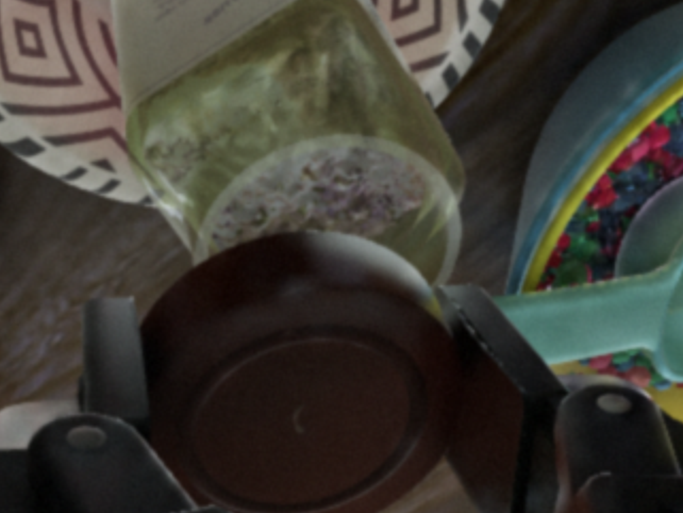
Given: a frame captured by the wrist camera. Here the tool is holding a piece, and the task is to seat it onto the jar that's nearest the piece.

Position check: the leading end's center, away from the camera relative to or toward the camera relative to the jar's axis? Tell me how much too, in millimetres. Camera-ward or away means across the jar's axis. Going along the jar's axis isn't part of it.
Away, 9 mm
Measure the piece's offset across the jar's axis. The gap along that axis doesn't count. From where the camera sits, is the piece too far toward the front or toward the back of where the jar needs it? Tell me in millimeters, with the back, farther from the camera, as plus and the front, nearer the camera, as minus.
+9 mm
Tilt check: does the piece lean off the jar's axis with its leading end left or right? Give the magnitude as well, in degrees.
Left, 1°
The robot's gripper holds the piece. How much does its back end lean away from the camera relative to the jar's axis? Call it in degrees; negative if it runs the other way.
-1
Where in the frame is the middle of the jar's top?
(329, 253)
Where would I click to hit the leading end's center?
(287, 366)
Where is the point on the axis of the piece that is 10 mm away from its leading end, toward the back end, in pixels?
(300, 415)
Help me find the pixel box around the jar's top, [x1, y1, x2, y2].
[194, 135, 460, 358]
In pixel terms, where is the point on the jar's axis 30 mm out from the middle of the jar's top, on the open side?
(375, 396)
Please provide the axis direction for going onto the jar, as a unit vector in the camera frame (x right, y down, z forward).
[-0.03, -0.47, 0.88]
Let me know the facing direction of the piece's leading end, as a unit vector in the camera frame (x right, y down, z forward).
[-0.04, -0.46, 0.89]
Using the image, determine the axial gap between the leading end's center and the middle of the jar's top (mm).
11 mm
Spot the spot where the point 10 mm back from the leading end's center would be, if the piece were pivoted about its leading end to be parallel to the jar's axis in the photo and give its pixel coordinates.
(299, 416)
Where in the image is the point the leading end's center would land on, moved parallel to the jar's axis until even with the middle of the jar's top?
(276, 319)
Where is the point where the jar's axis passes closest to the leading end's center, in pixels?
(344, 299)
